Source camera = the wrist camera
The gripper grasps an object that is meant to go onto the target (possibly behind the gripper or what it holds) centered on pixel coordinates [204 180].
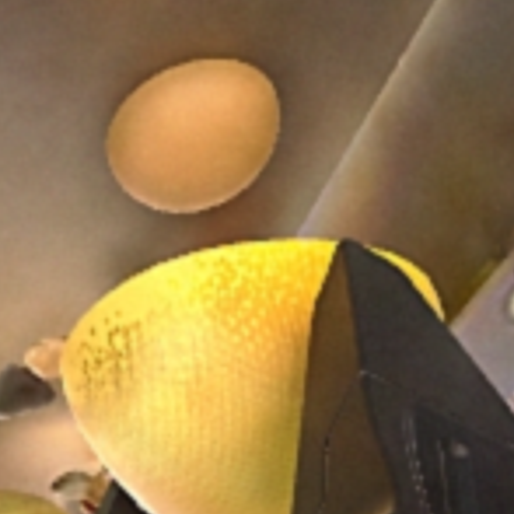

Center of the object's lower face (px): (260, 348)
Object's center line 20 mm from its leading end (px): (293, 467)
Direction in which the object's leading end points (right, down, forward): [-0.24, -0.84, 0.49]
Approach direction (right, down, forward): [-0.22, -0.81, 0.54]
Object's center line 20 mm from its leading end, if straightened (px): (290, 464)
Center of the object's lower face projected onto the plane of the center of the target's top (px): (217, 183)

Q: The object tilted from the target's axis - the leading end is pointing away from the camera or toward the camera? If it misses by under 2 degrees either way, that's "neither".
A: Toward

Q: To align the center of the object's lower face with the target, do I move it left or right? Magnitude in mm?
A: Left, 2.0 mm

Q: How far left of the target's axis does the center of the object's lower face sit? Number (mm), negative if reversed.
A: -2.0
